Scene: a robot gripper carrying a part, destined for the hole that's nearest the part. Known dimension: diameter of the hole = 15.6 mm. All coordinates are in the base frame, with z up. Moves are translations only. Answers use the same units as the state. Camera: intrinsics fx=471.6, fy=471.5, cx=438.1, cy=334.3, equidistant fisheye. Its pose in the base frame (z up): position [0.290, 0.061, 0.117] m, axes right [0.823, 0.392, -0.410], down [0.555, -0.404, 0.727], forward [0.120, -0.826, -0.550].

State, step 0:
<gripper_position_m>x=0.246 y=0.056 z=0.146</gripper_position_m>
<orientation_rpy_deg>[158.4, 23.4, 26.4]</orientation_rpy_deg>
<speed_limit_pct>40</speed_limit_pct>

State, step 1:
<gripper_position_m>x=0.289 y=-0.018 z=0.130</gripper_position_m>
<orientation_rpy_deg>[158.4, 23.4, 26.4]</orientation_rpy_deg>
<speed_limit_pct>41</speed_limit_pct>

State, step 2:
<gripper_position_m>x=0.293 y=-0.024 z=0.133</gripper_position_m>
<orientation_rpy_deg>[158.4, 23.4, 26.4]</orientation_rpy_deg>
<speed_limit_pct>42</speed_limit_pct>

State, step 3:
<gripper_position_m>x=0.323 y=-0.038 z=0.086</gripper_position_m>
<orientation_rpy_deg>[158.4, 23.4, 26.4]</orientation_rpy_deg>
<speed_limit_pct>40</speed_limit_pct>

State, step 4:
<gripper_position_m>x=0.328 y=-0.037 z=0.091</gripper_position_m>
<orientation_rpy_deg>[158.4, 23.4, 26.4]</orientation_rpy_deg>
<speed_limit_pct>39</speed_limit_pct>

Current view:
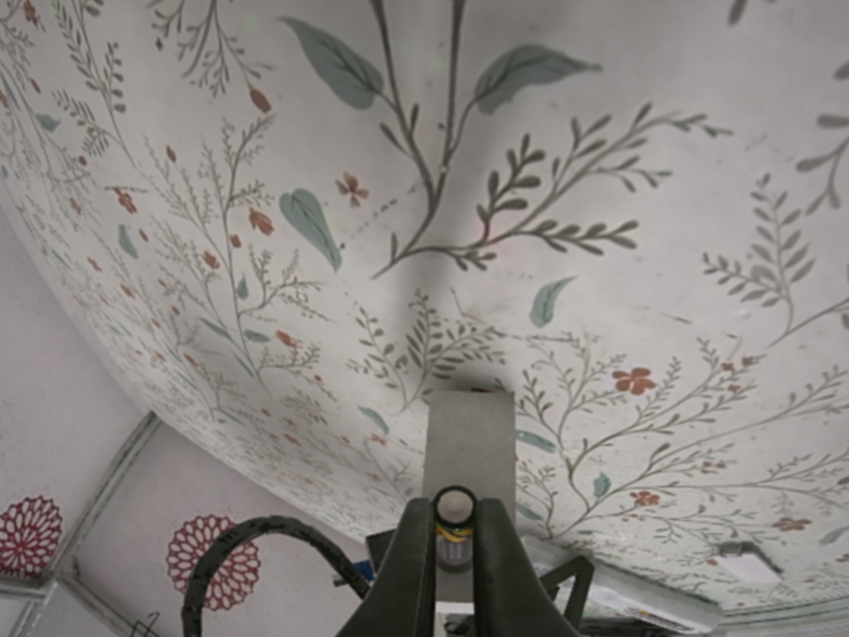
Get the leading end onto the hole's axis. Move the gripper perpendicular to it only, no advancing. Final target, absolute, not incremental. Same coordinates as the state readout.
x=0.328 y=-0.037 z=0.089
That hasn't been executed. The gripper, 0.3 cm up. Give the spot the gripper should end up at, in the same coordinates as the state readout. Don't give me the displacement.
x=0.328 y=-0.037 z=0.094
